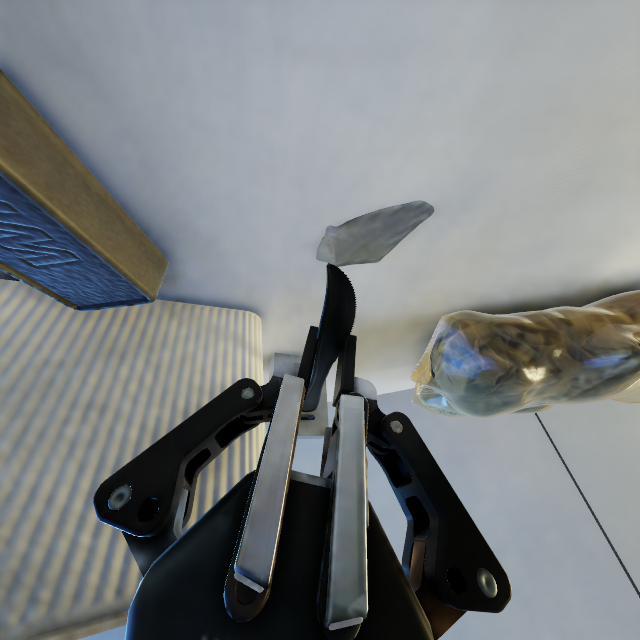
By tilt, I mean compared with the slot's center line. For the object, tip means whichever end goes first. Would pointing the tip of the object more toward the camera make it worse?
No

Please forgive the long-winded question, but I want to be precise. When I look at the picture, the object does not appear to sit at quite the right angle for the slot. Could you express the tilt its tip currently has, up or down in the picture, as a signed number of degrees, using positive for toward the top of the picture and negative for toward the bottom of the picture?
-11.4°

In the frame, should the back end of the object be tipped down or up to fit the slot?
down

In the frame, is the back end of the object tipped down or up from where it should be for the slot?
up

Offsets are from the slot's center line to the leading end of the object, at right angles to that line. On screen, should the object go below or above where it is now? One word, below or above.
below

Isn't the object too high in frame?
Yes

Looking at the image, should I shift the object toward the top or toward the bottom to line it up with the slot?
Shift it toward the bottom of the image.
